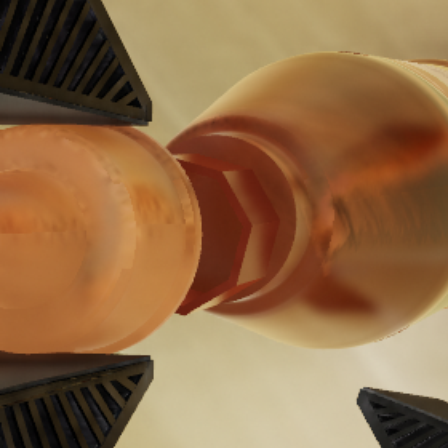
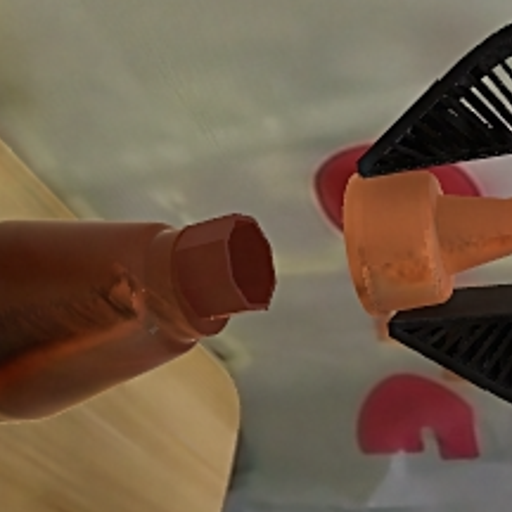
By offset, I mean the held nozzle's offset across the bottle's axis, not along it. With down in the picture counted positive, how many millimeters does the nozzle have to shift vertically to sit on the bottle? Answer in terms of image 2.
-1.9 mm

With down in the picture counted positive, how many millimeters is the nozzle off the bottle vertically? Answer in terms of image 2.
1.9 mm

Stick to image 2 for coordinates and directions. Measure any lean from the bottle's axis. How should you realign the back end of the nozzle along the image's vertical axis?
Tilt it up

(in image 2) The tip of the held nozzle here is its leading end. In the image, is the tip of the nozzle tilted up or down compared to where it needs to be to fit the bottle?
up

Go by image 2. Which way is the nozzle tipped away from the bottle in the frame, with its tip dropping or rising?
rising

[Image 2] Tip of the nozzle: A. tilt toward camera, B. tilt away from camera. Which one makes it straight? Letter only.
B

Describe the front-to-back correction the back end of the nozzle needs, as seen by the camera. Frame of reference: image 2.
Leaning toward the camera
